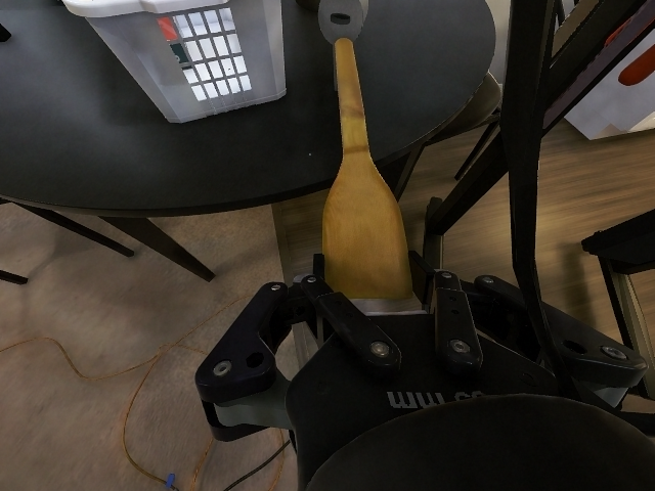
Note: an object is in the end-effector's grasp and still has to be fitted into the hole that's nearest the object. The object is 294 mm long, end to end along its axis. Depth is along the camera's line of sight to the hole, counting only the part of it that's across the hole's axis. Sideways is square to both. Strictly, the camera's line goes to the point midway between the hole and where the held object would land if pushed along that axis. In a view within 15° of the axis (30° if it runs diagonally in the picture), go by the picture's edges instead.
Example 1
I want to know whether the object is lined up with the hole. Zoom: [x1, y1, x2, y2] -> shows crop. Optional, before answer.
[290, 0, 400, 110]
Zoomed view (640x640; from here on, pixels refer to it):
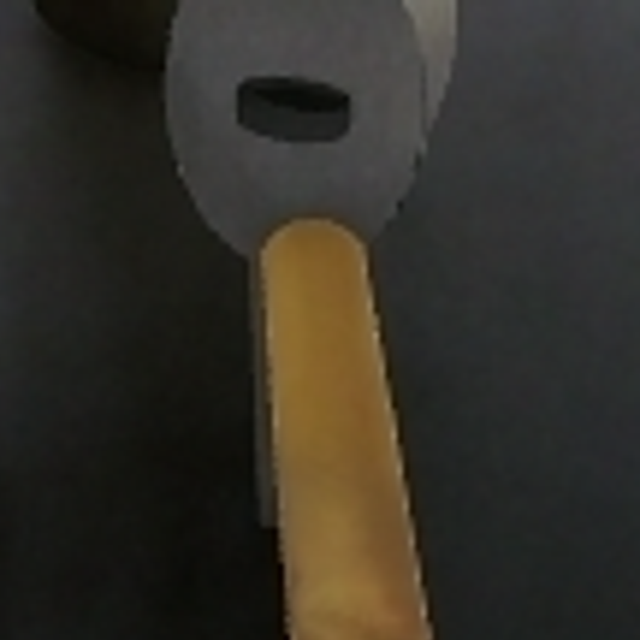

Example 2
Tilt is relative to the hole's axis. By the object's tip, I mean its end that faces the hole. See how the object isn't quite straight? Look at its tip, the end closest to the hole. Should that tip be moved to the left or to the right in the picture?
Right

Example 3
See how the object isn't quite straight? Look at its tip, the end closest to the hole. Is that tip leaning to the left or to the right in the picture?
Left

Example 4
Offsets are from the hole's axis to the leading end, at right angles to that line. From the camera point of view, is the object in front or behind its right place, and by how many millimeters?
Behind, 9 mm

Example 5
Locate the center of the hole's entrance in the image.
(293, 111)

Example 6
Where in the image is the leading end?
(310, 238)

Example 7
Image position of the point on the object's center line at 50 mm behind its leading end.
(326, 396)

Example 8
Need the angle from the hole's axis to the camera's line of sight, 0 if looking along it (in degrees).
22 deg

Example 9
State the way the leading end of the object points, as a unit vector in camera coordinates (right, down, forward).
[-0.03, -0.93, 0.37]

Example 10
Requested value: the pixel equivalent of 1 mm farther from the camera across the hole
6.4

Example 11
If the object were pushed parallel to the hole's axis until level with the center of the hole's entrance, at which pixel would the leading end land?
(324, 205)

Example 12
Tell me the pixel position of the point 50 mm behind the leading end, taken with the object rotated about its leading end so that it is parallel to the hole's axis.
(252, 374)
